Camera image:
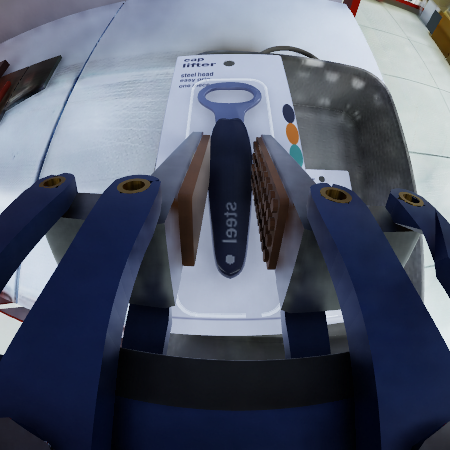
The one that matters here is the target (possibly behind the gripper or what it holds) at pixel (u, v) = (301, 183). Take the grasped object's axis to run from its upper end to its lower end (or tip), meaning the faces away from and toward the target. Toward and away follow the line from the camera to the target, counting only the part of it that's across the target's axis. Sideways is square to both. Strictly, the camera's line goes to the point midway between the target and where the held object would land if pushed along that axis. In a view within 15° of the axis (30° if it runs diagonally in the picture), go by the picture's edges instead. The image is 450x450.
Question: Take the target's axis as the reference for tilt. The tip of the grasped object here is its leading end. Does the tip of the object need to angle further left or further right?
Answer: Further left
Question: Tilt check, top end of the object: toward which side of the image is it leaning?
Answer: Left
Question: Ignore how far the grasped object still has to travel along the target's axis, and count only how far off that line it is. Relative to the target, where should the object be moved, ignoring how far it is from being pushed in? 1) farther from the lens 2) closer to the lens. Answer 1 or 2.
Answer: 1
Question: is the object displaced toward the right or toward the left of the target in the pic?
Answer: toward the left
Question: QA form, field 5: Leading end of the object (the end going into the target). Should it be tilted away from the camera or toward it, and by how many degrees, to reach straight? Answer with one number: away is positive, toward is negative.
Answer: 4°
